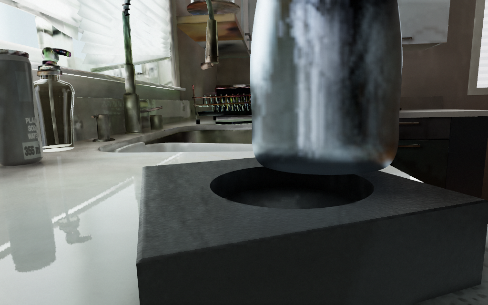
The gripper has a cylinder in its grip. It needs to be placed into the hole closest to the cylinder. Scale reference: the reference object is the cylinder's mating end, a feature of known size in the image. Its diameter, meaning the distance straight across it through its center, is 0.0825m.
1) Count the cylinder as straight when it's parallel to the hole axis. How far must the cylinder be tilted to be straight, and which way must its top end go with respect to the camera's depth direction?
2 degrees, top end toward the camera
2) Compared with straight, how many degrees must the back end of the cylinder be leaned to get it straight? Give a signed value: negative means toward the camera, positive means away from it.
-2°
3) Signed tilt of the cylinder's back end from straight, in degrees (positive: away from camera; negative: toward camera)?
+2°
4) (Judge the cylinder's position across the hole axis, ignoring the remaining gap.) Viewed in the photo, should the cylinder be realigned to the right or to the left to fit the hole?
Left
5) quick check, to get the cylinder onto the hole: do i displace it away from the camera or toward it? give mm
toward the camera, 27 mm
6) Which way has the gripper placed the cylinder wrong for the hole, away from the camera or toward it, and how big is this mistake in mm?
Away from the camera, 27 mm.
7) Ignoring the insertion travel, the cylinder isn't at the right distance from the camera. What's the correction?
Bring it closer to the camera.
